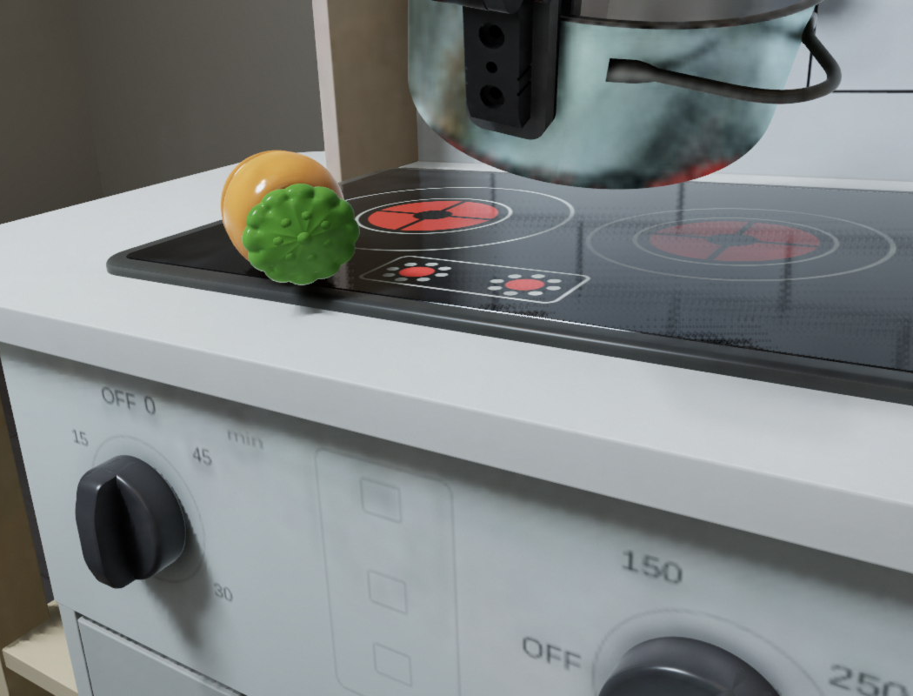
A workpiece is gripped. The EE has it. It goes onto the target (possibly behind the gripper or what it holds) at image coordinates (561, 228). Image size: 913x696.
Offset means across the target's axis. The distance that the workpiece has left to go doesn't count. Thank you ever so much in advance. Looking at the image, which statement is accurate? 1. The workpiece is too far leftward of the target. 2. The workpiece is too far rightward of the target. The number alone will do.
2
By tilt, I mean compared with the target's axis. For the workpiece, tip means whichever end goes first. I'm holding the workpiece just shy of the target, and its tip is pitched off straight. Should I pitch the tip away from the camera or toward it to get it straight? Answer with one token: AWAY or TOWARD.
TOWARD
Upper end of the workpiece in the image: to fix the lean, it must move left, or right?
left
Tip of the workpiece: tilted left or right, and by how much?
Left by 8°
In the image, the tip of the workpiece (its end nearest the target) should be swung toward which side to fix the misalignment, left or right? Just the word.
right
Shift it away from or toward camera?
Away
